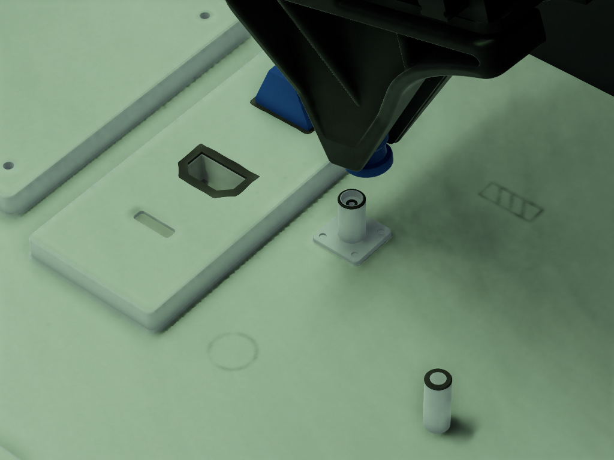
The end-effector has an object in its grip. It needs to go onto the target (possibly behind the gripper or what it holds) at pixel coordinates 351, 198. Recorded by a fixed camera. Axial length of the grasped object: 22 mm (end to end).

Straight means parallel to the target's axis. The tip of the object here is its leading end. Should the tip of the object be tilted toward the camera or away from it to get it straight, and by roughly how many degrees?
Away from the camera, 5°
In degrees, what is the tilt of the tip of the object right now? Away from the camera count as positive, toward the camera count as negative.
-5°
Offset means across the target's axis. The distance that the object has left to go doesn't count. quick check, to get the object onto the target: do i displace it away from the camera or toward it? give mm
toward the camera, 6 mm
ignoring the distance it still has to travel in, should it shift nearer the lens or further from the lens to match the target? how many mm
nearer the lens, 6 mm
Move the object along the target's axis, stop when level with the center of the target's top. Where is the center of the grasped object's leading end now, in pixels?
(368, 184)
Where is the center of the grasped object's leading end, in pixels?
(368, 162)
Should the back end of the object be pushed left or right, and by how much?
Right, 5°
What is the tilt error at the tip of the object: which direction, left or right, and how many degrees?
Right, 5°
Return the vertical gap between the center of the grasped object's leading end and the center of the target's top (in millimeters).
9
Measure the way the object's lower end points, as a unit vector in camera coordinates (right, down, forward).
[0.11, 0.76, 0.64]
